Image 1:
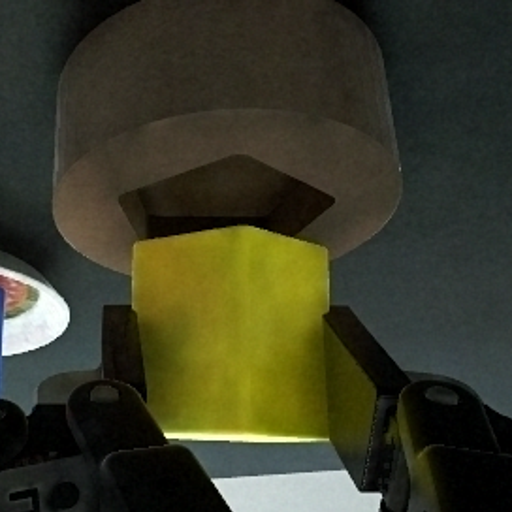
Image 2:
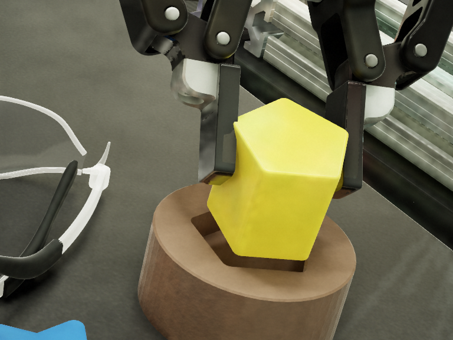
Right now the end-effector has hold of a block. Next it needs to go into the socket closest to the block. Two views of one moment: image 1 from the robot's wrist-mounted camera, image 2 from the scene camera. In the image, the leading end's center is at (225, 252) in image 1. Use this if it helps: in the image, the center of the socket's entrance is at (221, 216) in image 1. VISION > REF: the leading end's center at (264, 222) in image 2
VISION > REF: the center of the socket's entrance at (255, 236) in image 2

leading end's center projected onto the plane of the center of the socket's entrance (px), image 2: (259, 240)
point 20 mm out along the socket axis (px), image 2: (268, 188)
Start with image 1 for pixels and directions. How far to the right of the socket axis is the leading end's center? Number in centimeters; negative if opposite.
0.0
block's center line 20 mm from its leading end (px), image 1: (225, 344)
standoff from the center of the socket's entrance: 0.8 cm
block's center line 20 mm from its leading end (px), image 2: (278, 181)
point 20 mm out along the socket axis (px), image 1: (225, 300)
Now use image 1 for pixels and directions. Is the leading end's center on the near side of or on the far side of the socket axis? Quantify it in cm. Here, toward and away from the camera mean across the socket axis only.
0.2 cm to the far side
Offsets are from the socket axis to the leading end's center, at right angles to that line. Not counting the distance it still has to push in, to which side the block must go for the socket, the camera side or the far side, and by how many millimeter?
To the camera side, 2 mm.
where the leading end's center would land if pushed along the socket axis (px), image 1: (223, 221)
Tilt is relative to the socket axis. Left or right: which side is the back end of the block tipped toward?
Left
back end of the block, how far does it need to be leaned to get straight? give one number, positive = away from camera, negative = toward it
-12°
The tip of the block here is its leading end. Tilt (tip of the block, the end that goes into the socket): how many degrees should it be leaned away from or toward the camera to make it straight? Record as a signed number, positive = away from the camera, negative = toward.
12°
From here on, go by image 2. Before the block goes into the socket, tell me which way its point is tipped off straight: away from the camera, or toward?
Away
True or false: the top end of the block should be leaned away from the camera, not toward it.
True
